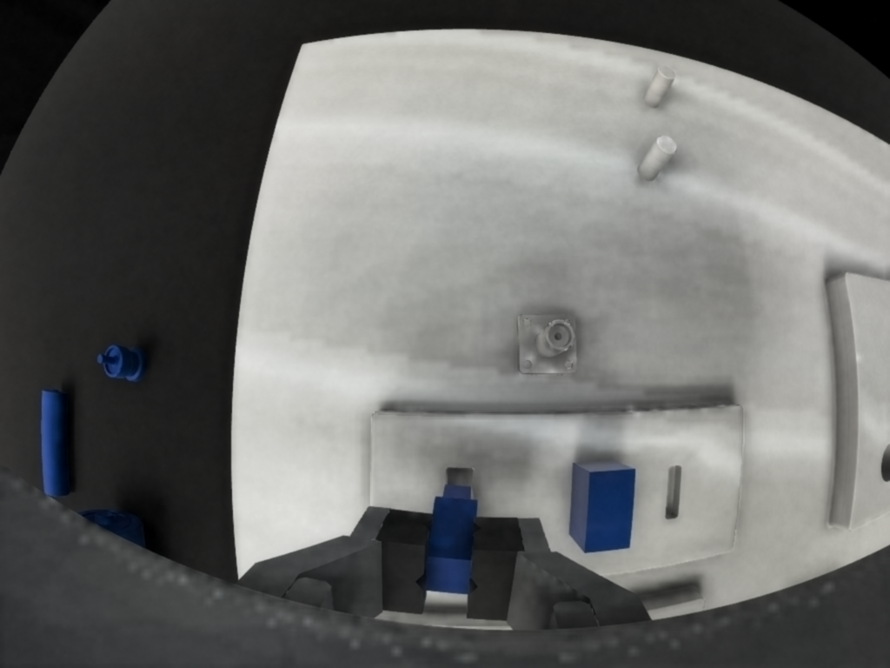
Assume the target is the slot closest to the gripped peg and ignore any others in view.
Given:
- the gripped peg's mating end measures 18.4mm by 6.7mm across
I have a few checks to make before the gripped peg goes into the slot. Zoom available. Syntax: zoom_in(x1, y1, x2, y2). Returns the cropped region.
zoom_in(370, 440, 540, 610)
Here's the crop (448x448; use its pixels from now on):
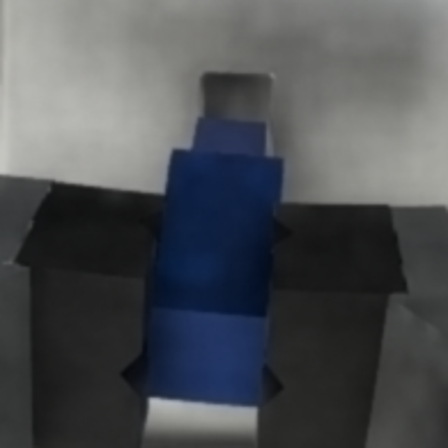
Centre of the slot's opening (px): (235, 163)
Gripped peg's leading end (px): (225, 200)
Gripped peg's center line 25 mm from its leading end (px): (205, 358)
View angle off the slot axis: 14°
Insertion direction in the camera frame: [0.05, 0.17, 0.98]
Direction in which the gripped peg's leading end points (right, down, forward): [0.08, -0.09, 0.99]
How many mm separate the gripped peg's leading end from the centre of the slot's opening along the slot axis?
Can't tell exactly from nearly end-on: roughly 1 to 13 mm. A look from the side would help.
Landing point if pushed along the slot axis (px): (226, 185)
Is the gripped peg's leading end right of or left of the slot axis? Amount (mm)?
Left, 0.8 mm
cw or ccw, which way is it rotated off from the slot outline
cw
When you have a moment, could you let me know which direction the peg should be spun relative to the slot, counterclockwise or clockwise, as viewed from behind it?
Counterclockwise
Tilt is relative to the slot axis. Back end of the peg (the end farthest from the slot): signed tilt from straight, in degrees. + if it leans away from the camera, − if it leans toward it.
15°
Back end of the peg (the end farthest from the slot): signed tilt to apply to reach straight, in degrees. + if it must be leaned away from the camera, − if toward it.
-15°
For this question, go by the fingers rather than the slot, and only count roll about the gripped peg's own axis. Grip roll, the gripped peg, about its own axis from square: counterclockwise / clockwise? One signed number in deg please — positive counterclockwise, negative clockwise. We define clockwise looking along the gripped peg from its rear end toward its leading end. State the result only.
-1
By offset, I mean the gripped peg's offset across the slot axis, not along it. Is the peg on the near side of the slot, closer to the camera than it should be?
No
